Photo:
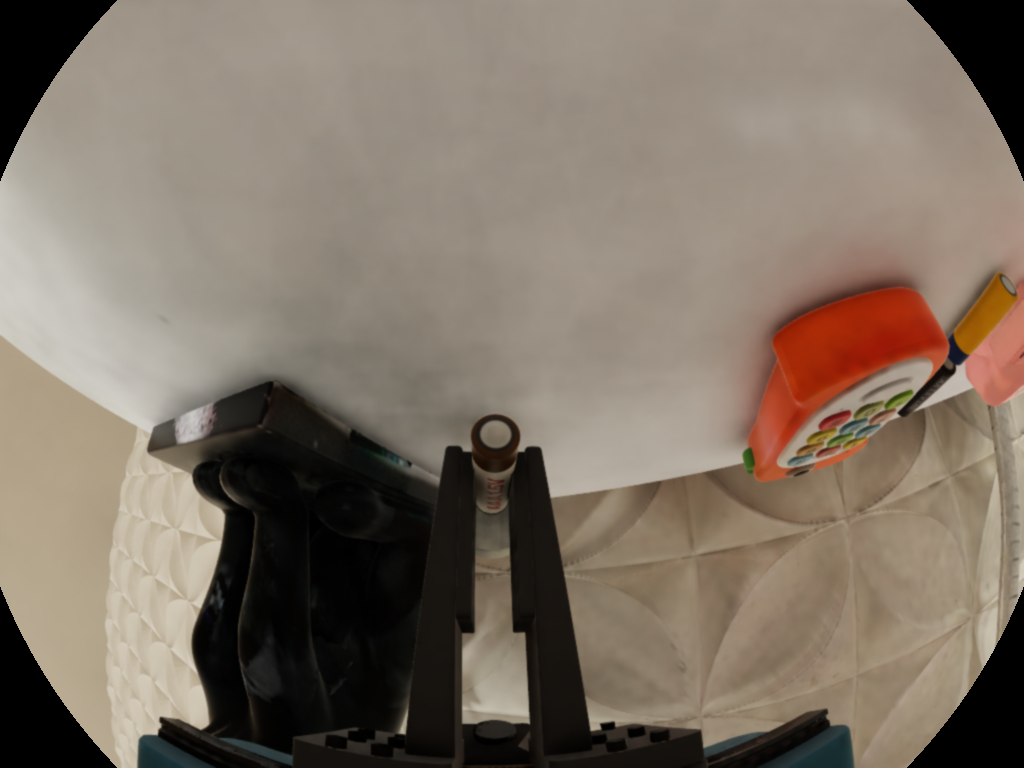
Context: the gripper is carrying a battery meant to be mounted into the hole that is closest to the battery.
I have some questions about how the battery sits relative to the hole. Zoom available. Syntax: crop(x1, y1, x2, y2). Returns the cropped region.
crop(420, 410, 540, 530)
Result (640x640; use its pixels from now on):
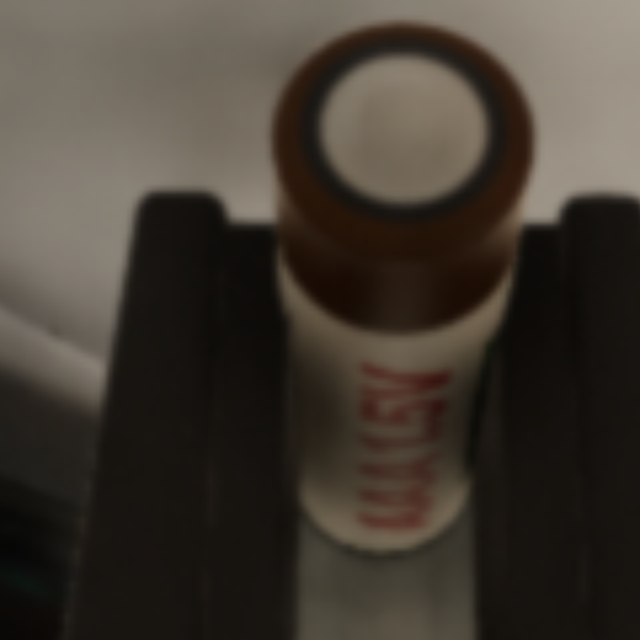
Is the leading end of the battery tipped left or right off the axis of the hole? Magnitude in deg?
Left, 1°
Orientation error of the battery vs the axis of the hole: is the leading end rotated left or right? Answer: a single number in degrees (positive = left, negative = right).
1
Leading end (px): [382, 468]
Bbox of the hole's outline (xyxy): [288, 381, 474, 559]
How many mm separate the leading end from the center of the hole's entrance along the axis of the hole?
Hard to tell from nearly end-on: probably 5 to 18 mm. A look from the side would settle it.
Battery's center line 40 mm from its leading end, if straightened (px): [381, 236]
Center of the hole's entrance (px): [381, 469]
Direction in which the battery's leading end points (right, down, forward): [-0.07, 0.57, 0.82]
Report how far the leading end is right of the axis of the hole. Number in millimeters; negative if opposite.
0
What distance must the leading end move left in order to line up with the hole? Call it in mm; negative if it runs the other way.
0
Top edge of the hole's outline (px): [383, 381]
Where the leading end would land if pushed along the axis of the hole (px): [382, 496]
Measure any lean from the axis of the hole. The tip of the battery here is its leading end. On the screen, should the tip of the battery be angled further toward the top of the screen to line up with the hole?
Yes
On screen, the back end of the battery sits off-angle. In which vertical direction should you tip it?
Down
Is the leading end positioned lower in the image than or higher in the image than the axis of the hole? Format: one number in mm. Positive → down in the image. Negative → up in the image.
2
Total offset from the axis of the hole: 2 mm
